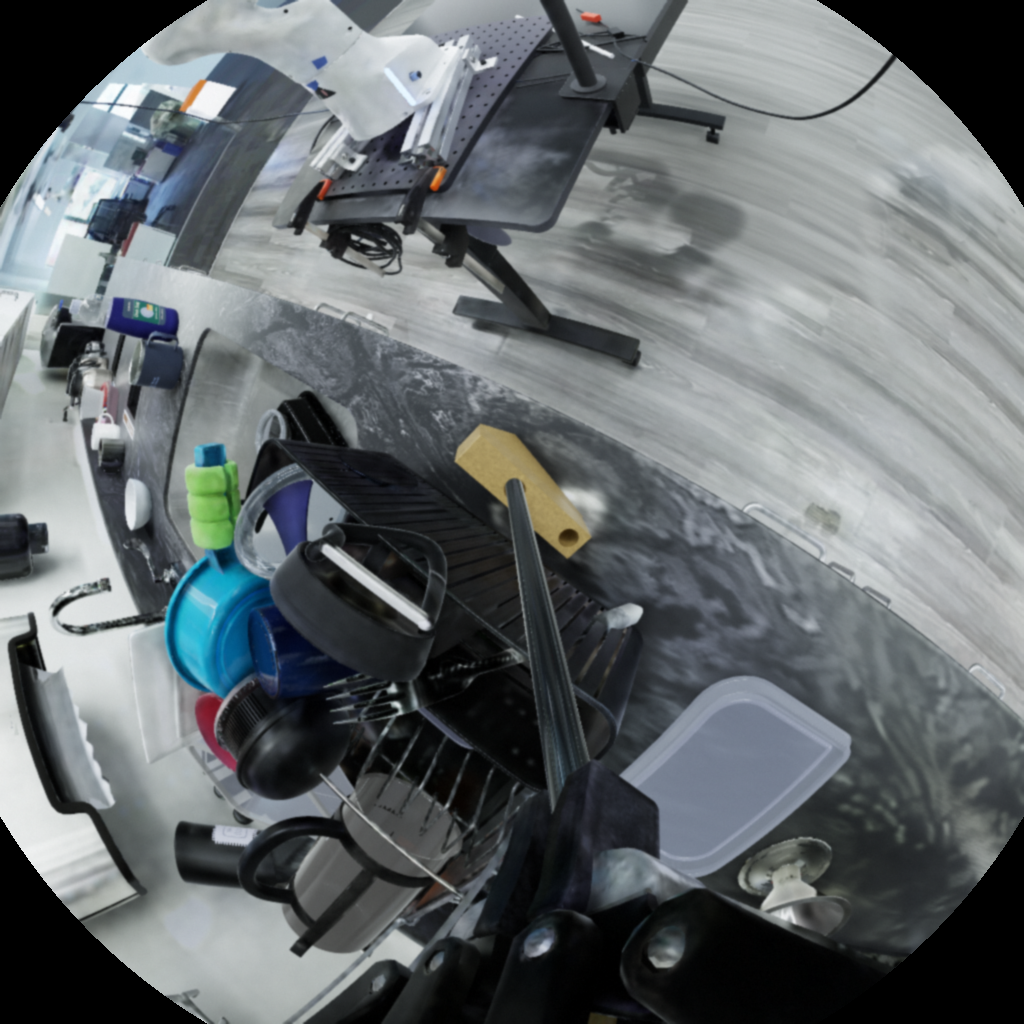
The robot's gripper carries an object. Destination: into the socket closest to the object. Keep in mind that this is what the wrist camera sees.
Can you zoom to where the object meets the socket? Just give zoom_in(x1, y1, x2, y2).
zoom_in(470, 420, 570, 520)
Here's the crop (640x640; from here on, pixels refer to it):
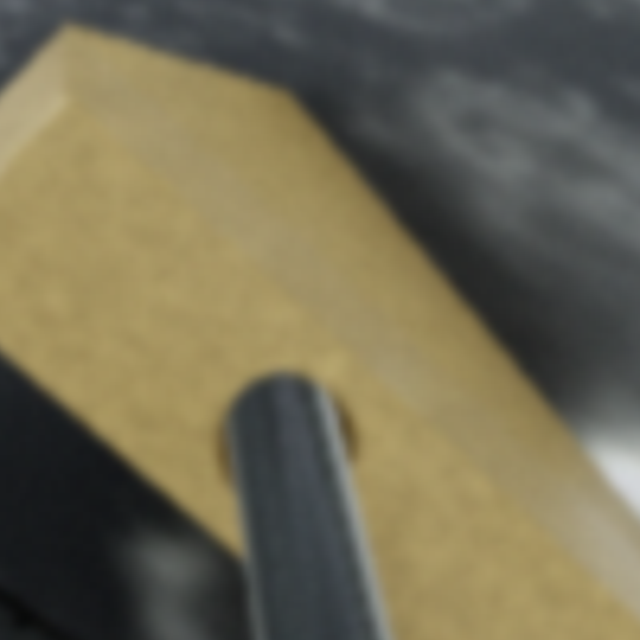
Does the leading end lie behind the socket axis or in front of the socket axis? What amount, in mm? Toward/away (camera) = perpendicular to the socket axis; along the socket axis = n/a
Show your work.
Leading end at (281, 423), socket at (286, 447)
Gap along the axis ≈ 11.3 mm
Pushed straight in, it lands at (273, 382)
Its miss has a component of 66.3 px toward the viewer
Scale that way ≈ 9.57 px/mm
Offset = 66.3 / 9.57 = 6.9 mm
Answer: In front, 6.9 mm
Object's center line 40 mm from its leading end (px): (315, 597)
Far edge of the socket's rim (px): (299, 512)
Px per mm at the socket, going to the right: 10.2
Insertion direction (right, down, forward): [-0.06, -0.41, 0.91]
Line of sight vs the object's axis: 21 deg
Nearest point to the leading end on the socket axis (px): (295, 490)
